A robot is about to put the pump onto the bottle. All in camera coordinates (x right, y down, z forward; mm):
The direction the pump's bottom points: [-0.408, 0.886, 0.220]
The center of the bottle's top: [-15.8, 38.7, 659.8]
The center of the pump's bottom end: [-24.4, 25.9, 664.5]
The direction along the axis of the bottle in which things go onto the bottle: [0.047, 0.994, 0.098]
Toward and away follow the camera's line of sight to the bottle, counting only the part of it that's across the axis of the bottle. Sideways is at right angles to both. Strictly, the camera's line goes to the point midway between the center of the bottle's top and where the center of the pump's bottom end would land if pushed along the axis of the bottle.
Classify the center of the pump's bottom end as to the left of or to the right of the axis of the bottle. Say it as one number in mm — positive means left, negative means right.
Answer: 7.8
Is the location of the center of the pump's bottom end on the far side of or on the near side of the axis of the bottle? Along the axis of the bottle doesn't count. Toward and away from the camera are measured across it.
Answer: far side
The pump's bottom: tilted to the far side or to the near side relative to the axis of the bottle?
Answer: far side
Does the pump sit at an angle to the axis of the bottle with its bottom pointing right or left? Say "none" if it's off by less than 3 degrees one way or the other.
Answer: left
